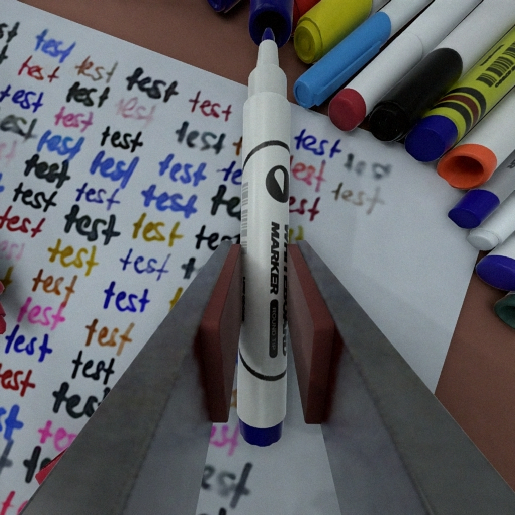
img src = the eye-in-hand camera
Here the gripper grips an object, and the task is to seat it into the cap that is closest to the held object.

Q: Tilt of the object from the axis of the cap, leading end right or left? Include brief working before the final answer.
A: Leading end at [268, 28]
50 mm back along its center line: [265, 177]
If it were straight, that would be at [256, 175]
The difference has a component of 8.8 px right
At about 3.01 px/mm, that's 8.8 / 3.01 = 2.9 mm
Its tail end leans asin(2.9 / 50) = 3° that way, so its leading end points left
Answer: left
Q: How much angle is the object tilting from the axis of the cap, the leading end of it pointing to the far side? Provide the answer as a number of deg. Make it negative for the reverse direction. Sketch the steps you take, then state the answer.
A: Leading end at [268, 28]
50 mm back along its center line: [265, 177]
If it were straight, that would be at [256, 175]
The difference has a component of 1.2 px to the far side
At about 1.16 px/mm, that's 1.2 / 1.16 = 1.0 mm
Its tail end leans asin(1.0 / 50) = 1° that way, so its leading end points to the near side
Answer: -1
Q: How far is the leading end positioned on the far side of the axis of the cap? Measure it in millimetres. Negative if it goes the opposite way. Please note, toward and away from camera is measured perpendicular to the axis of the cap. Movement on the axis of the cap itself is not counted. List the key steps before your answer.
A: Leading end at [268, 28], cap at [269, 30]
Gap along the axis ≈ 9.3 mm
Pushed straight in, it lands at [270, 1]
Its miss has a component of 29.2 px to the near side
Scale that way ≈ 3.07 px/mm
Offset = 29.2 / 3.07 = 9.5 mm
Answer: -9.5
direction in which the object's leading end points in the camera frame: [0.02, -1.00, 0.00]
